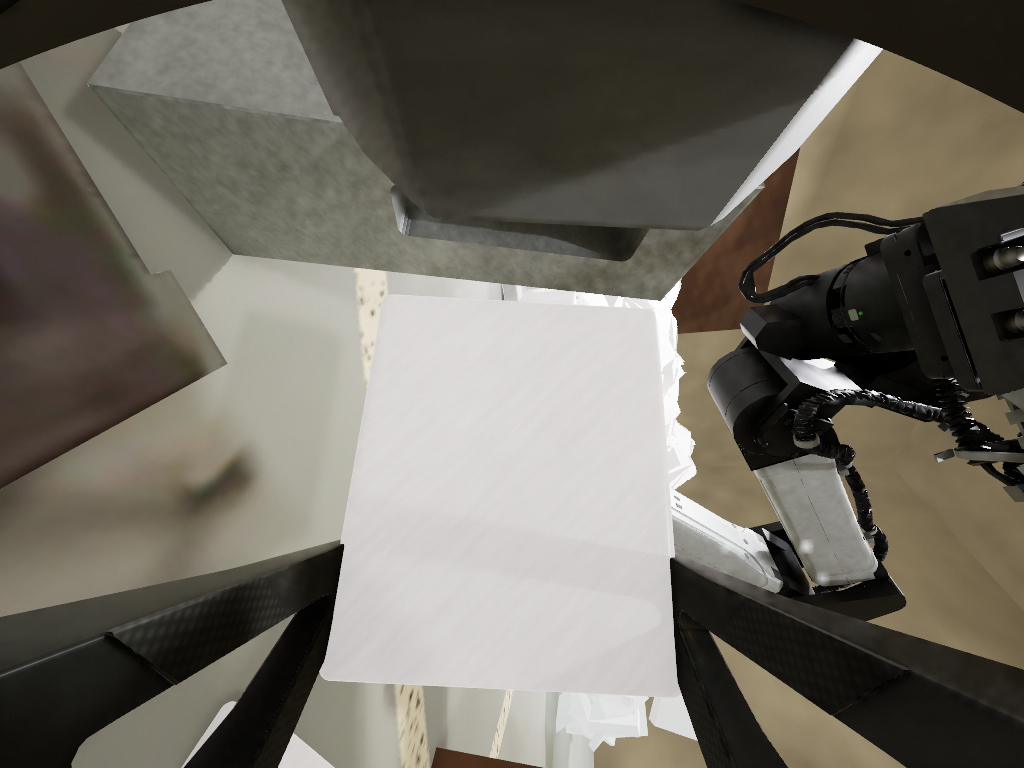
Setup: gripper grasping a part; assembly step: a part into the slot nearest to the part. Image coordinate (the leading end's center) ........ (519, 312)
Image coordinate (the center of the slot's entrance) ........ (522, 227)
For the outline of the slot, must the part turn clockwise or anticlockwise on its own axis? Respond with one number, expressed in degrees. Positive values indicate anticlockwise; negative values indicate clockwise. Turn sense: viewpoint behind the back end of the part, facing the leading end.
-6

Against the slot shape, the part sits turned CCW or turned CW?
CCW

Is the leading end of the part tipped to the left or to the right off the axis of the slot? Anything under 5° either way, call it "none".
none

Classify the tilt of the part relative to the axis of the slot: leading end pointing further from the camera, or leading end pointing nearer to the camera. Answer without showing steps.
nearer

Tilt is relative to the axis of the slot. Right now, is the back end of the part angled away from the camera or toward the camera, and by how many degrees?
Away from the camera, 4 degrees

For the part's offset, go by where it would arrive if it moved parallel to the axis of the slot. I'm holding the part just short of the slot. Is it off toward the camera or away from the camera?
It's off away from the camera.

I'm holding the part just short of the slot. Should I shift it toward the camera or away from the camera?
I should shift it toward the camera.

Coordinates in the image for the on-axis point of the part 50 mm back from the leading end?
(511, 470)

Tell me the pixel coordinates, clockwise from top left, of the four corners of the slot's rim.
(388, 183), (655, 219), (628, 262), (399, 234)

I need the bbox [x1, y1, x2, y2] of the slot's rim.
[388, 183, 655, 262]

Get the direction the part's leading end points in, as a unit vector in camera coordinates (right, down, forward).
[0.05, -0.96, 0.29]

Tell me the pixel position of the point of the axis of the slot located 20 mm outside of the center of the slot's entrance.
(521, 274)

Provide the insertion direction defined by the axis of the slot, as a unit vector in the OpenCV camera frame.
[0.03, -0.93, 0.36]

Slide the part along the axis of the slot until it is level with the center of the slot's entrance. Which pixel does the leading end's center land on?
(521, 232)

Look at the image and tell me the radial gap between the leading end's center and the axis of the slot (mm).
2.2 mm

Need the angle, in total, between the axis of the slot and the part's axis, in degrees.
5°
